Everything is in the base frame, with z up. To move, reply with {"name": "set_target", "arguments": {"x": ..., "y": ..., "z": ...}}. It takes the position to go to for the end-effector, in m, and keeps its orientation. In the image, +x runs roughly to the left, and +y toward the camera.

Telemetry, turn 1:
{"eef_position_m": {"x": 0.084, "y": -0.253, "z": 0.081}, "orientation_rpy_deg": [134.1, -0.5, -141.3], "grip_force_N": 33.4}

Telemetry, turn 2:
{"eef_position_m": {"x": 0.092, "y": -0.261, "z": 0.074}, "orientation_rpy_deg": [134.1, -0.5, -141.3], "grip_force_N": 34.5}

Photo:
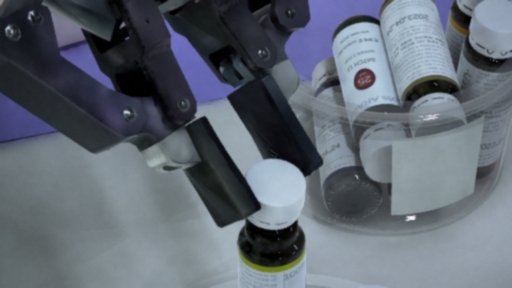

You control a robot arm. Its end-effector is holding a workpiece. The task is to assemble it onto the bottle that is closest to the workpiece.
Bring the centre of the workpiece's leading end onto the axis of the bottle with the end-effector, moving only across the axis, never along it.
{"name": "set_target", "arguments": {"x": 0.092, "y": -0.261, "z": 0.074}}

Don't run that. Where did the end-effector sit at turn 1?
{"x": 0.084, "y": -0.253, "z": 0.081}

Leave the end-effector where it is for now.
{"name": "set_target", "arguments": {"x": 0.092, "y": -0.261, "z": 0.074}}
